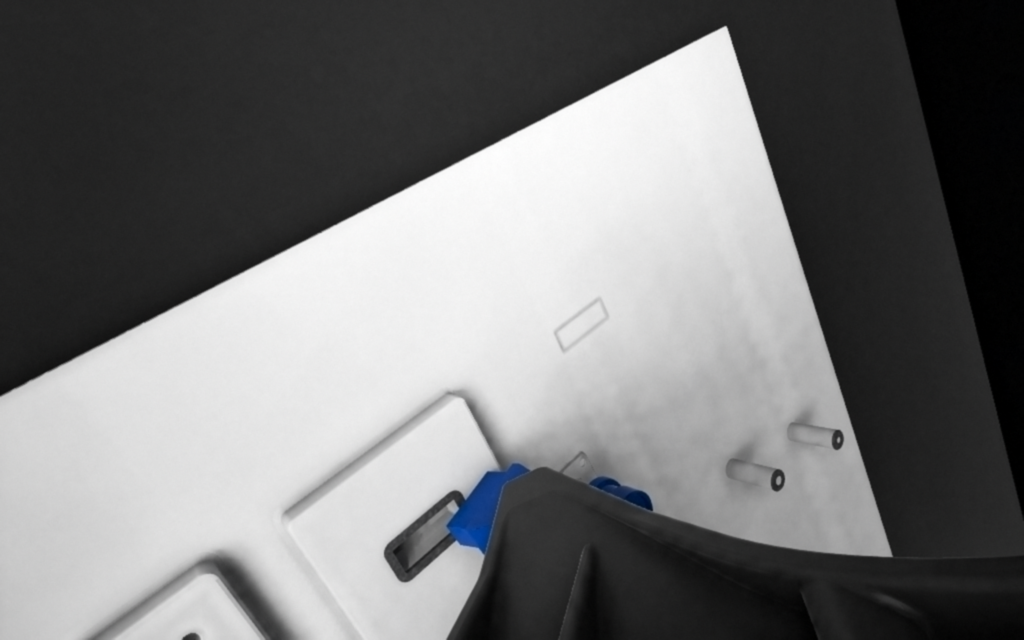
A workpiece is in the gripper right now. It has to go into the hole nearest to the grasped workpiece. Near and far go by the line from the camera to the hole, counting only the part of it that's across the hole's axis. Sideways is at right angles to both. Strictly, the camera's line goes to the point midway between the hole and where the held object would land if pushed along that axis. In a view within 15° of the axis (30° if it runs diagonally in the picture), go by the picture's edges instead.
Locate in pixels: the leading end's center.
[474, 507]

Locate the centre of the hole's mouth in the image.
[431, 535]

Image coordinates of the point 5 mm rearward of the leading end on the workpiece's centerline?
[487, 508]

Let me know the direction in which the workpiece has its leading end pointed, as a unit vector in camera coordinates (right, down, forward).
[-0.69, 0.16, 0.71]

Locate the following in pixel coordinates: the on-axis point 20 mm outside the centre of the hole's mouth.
[471, 563]

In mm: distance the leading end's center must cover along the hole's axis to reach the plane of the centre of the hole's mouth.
2.9 mm

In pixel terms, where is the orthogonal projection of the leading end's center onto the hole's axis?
[436, 539]

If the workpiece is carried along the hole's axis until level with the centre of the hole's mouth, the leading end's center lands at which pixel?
[468, 503]

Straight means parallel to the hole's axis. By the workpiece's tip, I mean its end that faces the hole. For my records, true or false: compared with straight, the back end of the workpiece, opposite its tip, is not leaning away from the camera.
False

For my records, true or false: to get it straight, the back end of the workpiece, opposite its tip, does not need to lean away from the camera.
True

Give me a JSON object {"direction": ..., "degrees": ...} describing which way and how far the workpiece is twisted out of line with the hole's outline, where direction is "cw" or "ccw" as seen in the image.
{"direction": "ccw", "degrees": 5}

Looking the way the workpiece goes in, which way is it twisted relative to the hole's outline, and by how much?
Counterclockwise, 5°

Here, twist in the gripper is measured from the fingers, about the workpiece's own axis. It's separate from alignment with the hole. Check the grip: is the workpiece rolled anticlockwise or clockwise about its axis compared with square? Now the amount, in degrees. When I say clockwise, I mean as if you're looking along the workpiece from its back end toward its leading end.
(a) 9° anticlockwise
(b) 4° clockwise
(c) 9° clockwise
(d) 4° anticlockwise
c

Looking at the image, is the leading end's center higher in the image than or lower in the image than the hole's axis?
higher

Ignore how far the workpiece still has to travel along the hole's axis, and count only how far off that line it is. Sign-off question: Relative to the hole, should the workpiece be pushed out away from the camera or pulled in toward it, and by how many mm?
In toward the camera, 5.0 mm

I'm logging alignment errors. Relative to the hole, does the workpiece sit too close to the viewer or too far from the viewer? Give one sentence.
It sits too far from the viewer.

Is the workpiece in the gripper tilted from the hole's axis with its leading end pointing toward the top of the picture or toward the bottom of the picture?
down

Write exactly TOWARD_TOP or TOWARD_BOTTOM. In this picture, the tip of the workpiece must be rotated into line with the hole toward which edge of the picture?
TOWARD_TOP
